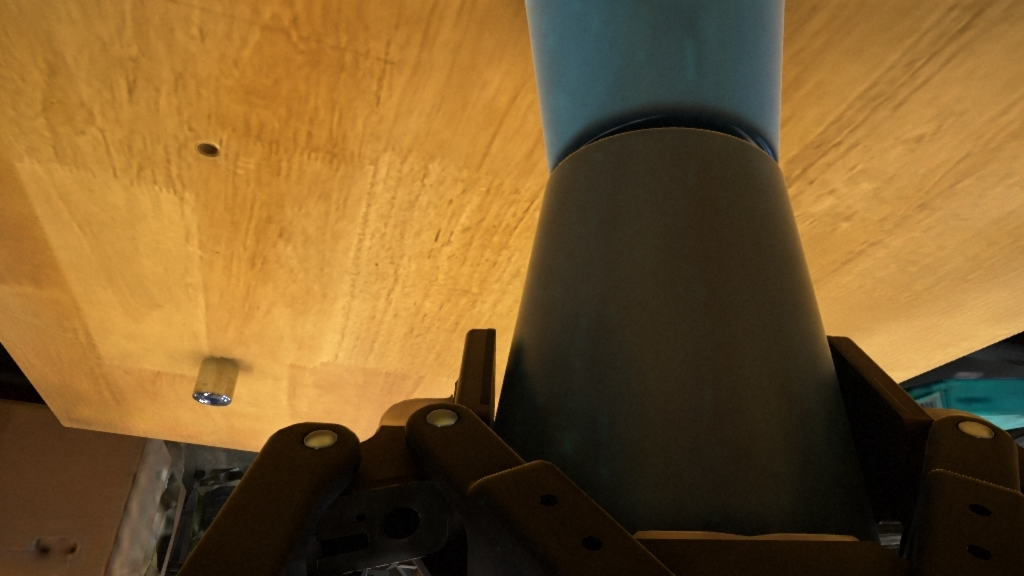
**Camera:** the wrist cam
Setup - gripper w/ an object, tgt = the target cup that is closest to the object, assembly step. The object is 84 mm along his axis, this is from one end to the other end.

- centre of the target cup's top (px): [661, 192]
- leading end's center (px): [660, 190]
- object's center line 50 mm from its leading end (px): [663, 397]
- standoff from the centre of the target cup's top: 3.9 mm
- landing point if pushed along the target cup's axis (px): [660, 177]
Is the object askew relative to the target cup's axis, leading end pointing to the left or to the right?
right
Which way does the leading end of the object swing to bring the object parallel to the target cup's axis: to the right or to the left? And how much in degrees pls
left, 2 degrees
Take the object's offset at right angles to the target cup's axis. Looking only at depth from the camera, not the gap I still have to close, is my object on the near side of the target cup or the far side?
It's on the near side.
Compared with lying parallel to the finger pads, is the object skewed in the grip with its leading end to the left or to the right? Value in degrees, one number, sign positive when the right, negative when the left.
2
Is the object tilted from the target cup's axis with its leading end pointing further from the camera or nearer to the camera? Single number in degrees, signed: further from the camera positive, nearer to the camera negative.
-6
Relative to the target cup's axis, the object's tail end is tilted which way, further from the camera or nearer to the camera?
further
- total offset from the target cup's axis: 6.1 mm
